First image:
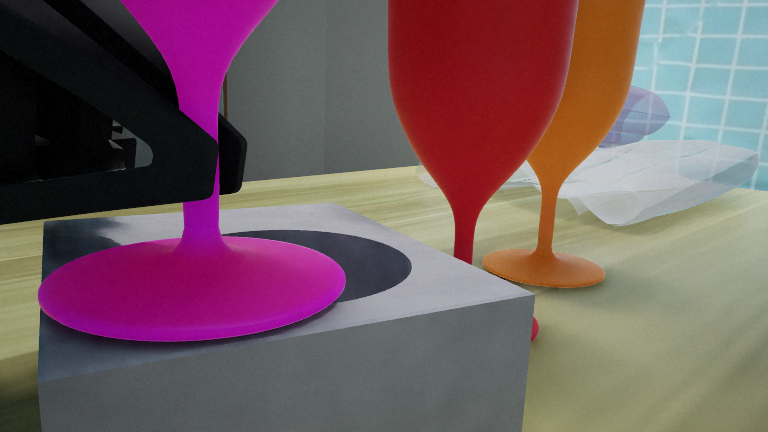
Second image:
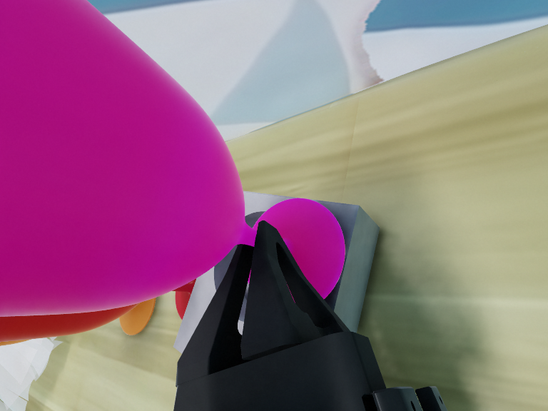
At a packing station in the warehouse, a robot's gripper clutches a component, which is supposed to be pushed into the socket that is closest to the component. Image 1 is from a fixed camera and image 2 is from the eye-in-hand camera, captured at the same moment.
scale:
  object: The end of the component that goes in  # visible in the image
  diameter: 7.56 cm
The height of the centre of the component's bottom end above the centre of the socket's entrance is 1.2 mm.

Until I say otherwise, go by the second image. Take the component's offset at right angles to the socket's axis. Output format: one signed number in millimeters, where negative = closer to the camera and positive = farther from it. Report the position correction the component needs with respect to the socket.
28
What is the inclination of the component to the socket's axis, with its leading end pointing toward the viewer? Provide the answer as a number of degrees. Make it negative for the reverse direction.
0.1
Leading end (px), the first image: [202, 282]
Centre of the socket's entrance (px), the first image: [284, 260]
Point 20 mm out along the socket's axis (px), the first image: [284, 197]
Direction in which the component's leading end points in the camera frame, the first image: [-0.04, 0.98, 0.22]
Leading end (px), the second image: [290, 251]
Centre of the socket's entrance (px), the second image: [253, 263]
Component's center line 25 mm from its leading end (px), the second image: [269, 244]
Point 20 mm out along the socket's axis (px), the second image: [235, 259]
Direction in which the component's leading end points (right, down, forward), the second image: [0.54, 0.32, 0.78]
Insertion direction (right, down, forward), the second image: [0.54, 0.32, 0.78]
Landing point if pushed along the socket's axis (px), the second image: [291, 252]
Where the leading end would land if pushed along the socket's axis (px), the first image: [202, 286]
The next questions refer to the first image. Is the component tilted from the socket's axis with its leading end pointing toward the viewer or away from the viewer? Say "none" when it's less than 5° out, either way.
none
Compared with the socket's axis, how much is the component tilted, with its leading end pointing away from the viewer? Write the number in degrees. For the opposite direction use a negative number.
0.2
